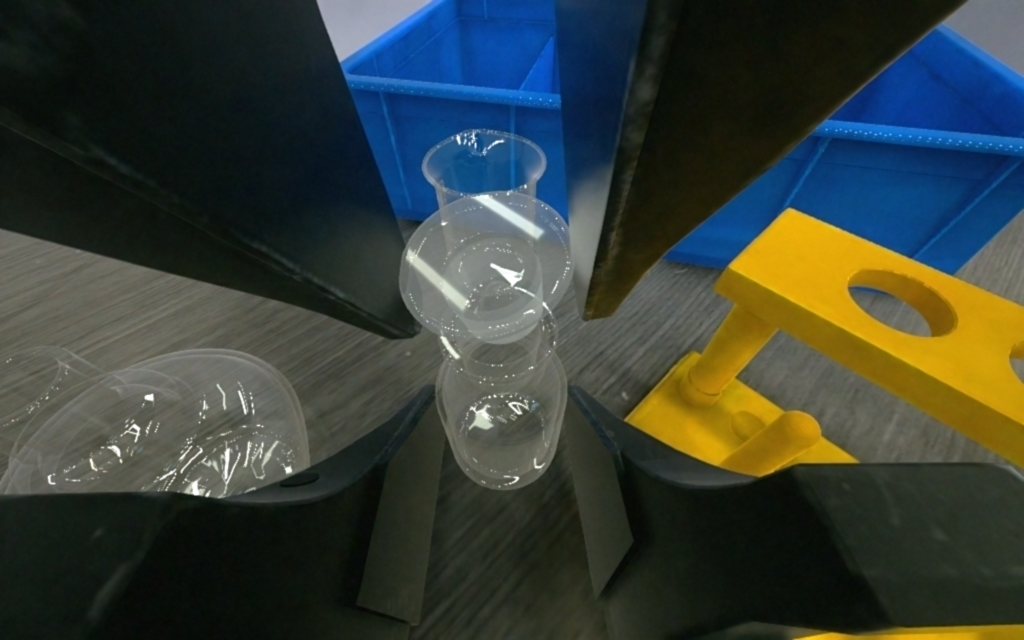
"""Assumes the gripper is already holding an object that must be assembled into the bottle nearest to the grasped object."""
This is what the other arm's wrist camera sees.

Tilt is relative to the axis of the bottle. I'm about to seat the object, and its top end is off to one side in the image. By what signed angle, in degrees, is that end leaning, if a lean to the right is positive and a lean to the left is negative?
-10°

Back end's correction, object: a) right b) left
a

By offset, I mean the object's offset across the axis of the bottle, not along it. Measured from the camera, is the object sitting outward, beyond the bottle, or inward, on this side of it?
Outward

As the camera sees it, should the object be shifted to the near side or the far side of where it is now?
the near side

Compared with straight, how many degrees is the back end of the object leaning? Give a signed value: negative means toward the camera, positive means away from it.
-9°

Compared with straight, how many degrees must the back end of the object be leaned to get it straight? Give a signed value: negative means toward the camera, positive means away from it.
+9°
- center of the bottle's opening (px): [497, 326]
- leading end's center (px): [502, 307]
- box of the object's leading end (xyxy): [463, 274, 543, 344]
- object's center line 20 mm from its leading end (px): [485, 261]
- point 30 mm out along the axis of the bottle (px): [492, 240]
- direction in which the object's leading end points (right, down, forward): [0.17, 0.48, 0.86]
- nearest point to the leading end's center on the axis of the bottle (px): [496, 311]
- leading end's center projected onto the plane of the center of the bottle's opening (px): [503, 322]
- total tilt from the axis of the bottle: 13°
